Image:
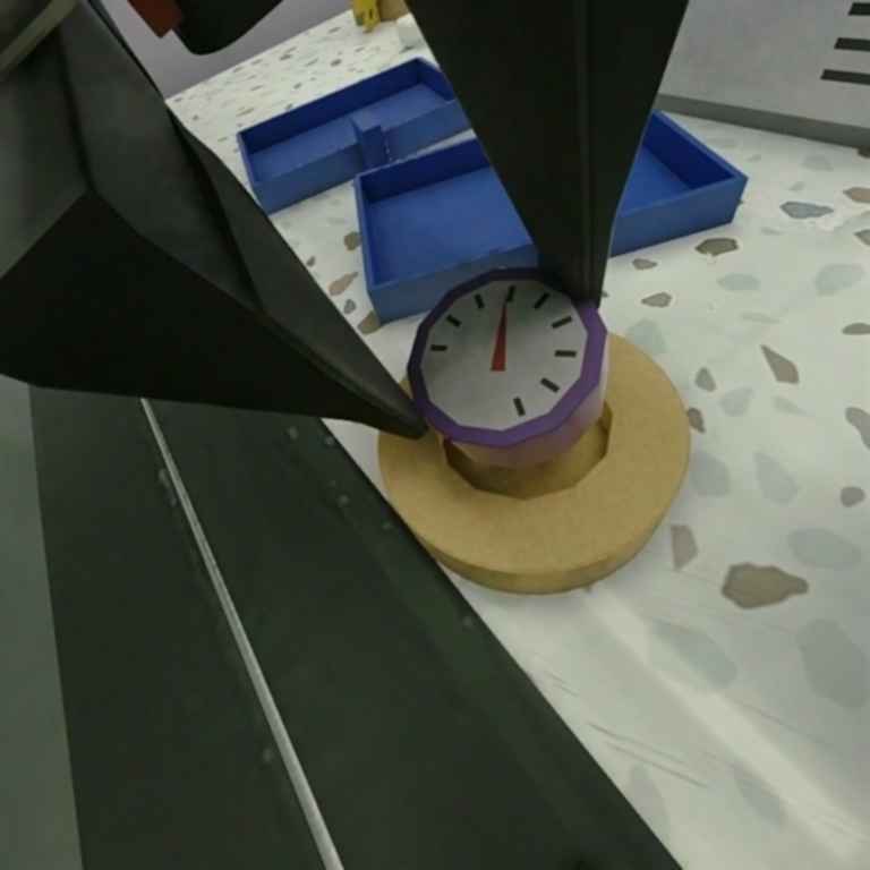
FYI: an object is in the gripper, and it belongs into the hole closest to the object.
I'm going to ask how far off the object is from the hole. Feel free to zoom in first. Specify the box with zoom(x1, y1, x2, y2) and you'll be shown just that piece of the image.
zoom(380, 280, 670, 570)
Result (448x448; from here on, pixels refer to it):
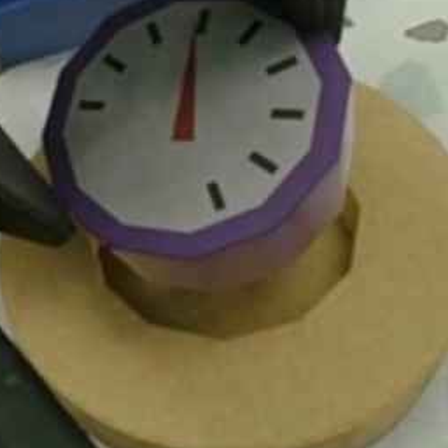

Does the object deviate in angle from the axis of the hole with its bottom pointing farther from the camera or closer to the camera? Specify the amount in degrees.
14° farther

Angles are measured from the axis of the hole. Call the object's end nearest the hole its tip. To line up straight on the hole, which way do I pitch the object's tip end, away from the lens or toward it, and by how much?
Toward the lens, 14°

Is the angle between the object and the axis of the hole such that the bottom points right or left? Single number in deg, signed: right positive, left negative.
9

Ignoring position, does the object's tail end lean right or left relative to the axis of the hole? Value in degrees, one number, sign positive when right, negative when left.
-9

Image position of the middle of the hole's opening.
(218, 217)

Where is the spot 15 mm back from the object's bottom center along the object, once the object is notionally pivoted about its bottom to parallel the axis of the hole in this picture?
(204, 103)

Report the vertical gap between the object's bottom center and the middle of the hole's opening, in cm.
1.66

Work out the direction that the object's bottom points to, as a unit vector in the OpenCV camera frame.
[0.36, 0.31, 0.88]

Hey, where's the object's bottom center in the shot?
(209, 163)

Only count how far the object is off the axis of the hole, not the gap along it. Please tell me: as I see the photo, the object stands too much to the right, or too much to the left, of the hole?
Too much to the left

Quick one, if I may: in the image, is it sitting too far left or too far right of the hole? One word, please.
left

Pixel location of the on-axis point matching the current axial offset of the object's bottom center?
(213, 163)

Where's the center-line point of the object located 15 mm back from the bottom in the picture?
(190, 124)

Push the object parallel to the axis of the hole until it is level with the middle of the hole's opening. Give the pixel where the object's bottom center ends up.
(214, 217)
